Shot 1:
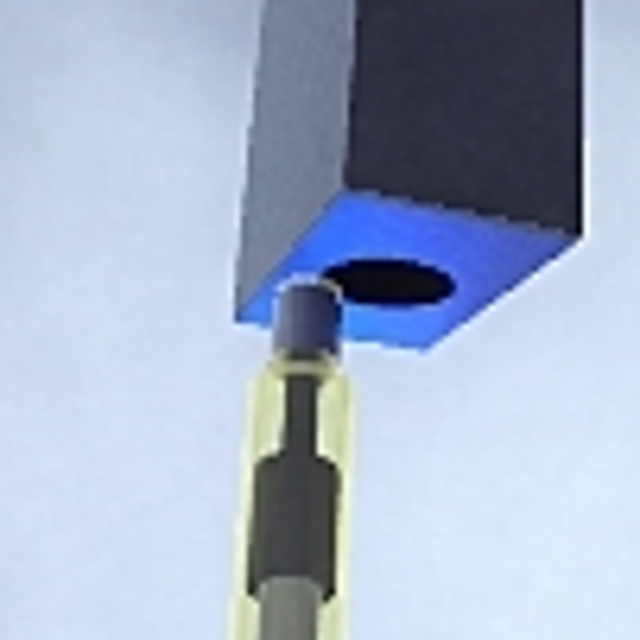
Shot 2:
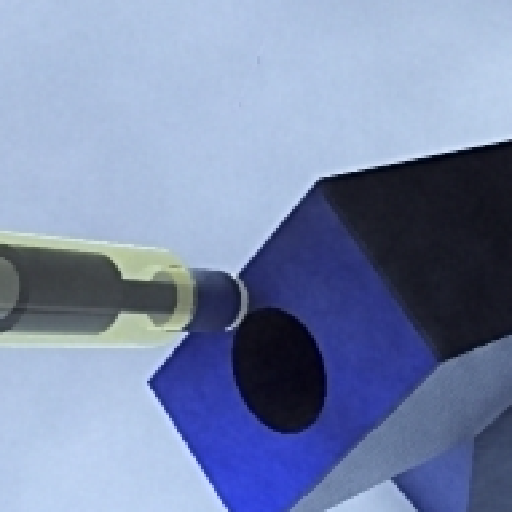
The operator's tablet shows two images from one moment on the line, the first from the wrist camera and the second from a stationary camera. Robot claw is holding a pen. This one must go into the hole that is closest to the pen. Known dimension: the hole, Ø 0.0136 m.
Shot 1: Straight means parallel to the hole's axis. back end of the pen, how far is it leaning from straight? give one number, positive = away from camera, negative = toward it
-18°
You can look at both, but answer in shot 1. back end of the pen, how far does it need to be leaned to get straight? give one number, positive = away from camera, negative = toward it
+18°
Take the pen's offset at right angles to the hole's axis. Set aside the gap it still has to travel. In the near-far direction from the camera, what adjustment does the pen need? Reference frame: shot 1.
Move it farther from the camera.
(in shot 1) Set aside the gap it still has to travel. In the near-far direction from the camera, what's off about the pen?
It's too near the camera.
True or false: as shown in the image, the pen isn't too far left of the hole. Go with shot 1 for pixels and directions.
False
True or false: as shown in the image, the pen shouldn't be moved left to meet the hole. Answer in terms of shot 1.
True
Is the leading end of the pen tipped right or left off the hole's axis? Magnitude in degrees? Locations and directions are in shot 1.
left, 1°
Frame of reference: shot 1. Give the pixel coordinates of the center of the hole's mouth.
[386, 284]
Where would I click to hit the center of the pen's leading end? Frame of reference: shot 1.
[308, 293]
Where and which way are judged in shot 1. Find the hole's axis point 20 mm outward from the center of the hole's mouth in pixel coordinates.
[375, 483]
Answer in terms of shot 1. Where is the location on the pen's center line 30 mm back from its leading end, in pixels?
[290, 579]
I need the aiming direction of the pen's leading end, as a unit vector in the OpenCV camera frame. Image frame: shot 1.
[0.00, -0.89, 0.45]
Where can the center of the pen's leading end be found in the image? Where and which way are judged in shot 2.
[223, 301]
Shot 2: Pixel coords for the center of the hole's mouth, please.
[277, 370]
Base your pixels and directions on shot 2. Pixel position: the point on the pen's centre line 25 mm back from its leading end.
[48, 291]
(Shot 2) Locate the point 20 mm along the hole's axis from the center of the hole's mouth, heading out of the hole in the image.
[124, 425]
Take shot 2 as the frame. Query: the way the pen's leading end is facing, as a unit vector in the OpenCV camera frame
[0.39, 0.09, 0.92]
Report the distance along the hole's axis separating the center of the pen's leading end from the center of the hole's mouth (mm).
3 mm
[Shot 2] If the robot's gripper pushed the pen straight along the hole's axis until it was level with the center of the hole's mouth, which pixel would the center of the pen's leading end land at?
[245, 295]
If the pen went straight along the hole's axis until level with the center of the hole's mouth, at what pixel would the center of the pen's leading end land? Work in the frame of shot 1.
[311, 263]
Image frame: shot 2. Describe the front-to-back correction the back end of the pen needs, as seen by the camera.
Leaning away from the camera
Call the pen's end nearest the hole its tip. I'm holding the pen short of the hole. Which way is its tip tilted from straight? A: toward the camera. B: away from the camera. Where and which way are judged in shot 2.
B
